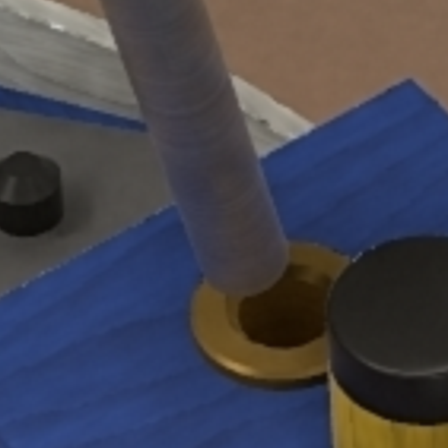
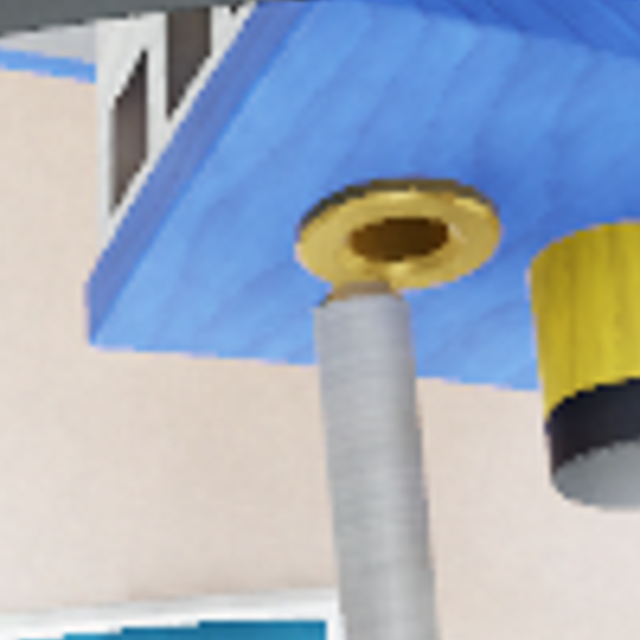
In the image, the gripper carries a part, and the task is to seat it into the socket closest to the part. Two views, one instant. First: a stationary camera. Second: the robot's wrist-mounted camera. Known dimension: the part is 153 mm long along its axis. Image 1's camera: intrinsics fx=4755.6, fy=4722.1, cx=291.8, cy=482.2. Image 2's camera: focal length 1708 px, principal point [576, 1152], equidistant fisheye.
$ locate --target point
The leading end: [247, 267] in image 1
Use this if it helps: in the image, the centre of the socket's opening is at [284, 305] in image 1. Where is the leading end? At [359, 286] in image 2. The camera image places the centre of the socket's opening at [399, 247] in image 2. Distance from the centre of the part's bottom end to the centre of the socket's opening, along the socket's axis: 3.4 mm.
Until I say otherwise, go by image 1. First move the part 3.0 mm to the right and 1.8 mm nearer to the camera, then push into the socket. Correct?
No. Tilt the part's tail end 8 degrees to the right and 14 degrees further from the camera, pivoting on its leading end. Then make that move, and slide it straight in.
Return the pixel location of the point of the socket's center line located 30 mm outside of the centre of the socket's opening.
[268, 65]
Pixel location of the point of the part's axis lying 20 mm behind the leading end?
[207, 155]
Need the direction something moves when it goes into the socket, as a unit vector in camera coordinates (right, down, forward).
[0.04, 0.65, 0.76]
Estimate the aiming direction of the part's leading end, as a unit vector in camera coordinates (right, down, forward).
[0.16, 0.44, 0.88]
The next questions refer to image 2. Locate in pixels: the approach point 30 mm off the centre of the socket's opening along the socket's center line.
[428, 580]
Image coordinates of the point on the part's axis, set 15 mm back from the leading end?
[375, 461]
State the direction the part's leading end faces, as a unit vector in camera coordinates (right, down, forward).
[-0.08, -0.95, -0.30]
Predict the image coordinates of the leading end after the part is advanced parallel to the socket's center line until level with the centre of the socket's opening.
[357, 251]
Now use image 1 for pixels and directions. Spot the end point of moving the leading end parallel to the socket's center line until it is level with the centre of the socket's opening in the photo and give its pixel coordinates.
[249, 293]
